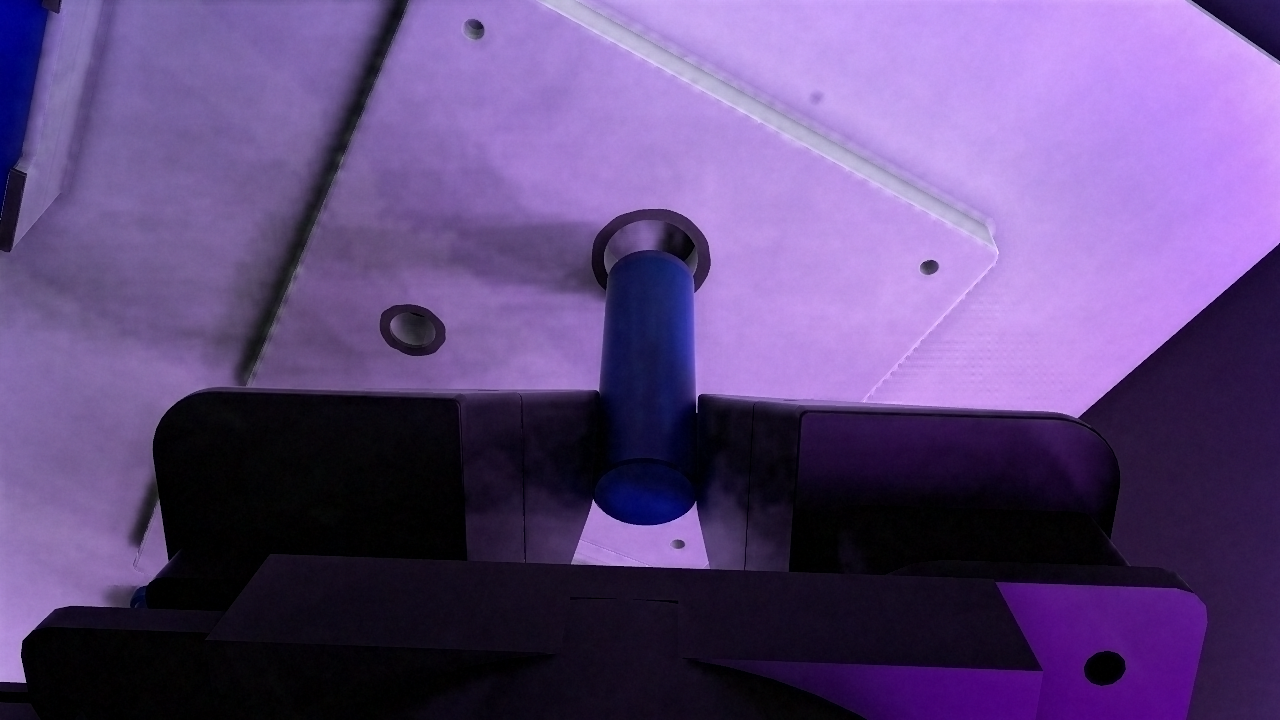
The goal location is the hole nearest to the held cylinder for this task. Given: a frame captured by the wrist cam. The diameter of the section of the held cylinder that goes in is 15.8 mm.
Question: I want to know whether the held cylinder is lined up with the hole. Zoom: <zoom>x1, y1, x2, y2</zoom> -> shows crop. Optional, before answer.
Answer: <zoom>400, 50, 850, 500</zoom>
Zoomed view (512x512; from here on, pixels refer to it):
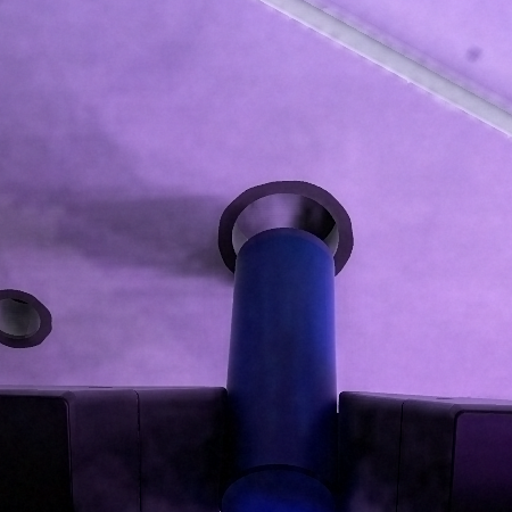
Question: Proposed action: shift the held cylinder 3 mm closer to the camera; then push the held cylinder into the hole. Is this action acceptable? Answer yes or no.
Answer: No. Swing the held cylinder's tail end 3.9° closer to the camera, pivoting on its leading end. Then make that move, and slide it straight in.
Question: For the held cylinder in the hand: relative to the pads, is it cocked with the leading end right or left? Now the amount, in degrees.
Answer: Left, 1.2°
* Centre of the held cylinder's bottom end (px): (285, 264)
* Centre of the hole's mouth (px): (285, 238)
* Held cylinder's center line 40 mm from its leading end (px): (280, 453)
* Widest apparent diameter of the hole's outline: 107 px
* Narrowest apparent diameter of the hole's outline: 88 px
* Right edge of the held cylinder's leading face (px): (334, 265)
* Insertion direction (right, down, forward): [0.02, -0.64, 0.76]
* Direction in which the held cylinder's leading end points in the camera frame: [0.02, -0.70, 0.72]
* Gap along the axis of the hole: 3 mm
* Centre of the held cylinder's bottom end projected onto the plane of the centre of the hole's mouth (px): (285, 252)
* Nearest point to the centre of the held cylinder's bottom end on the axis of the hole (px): (285, 250)
